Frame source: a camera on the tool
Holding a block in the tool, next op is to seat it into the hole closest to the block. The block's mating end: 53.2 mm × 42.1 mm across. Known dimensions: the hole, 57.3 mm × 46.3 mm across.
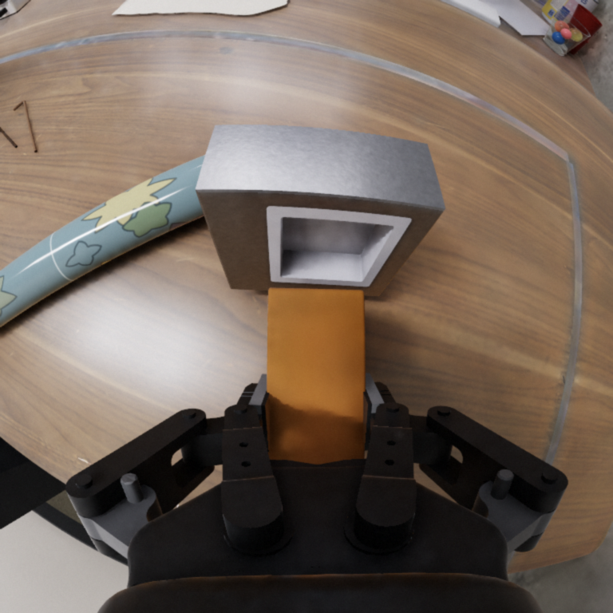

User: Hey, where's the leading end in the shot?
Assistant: [316, 299]
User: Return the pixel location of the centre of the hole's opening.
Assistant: [329, 254]
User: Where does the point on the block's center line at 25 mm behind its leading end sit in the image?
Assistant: [314, 348]
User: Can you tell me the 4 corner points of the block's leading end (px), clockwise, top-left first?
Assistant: [267, 286], [364, 289], [350, 308], [280, 306]
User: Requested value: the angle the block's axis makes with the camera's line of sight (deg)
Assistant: 79
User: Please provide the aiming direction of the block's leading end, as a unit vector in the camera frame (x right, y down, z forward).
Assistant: [0.03, -0.99, 0.17]
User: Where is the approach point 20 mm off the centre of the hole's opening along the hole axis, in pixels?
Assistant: [329, 294]
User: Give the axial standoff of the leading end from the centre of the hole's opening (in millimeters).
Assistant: 16
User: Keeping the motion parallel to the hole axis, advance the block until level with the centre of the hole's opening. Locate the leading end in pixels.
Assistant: [316, 271]
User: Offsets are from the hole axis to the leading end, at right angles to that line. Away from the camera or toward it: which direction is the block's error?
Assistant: Away from the camera.
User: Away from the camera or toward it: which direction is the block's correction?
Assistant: Toward the camera.
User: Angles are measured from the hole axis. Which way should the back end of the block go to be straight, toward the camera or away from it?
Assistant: Toward the camera, by 10°.
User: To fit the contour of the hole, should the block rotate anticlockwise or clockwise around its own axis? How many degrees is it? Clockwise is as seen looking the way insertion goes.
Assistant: 6 degrees clockwise
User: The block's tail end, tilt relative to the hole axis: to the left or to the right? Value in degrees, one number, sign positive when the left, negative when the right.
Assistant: 1
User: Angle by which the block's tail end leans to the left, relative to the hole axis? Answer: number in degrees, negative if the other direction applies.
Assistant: 1
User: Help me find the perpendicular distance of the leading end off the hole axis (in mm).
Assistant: 20
